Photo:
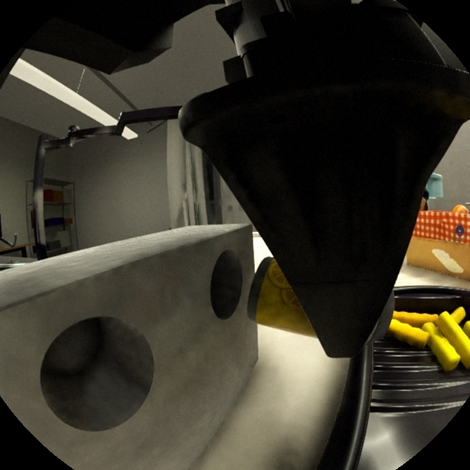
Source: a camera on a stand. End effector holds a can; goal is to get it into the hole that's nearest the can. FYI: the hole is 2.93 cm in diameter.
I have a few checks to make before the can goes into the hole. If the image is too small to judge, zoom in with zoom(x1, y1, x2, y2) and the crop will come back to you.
zoom(180, 220, 330, 370)
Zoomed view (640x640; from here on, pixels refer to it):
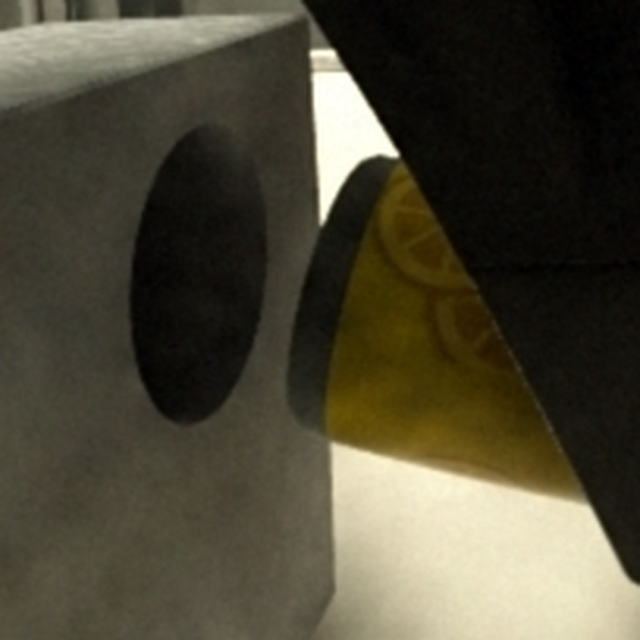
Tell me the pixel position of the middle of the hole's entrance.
(209, 275)
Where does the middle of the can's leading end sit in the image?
(338, 292)
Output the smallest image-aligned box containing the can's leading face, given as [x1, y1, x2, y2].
[282, 151, 382, 429]
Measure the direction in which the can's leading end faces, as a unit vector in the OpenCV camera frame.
[-0.90, -0.16, 0.40]
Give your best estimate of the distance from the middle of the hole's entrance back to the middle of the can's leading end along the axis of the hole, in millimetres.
11 mm
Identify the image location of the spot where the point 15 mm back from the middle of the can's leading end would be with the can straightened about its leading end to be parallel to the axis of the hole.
(492, 302)
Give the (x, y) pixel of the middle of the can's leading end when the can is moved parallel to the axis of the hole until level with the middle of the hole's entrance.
(234, 282)
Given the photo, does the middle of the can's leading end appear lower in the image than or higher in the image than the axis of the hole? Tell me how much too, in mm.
0 mm
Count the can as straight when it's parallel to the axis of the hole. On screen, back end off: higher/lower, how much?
Lower, 9°
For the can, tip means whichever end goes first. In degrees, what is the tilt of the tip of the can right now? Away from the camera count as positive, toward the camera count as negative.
-3°
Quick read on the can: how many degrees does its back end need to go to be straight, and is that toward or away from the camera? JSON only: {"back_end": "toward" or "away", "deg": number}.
{"back_end": "toward", "deg": 3}
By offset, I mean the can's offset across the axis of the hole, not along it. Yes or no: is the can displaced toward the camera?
No
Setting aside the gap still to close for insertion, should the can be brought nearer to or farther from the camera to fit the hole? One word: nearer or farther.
nearer
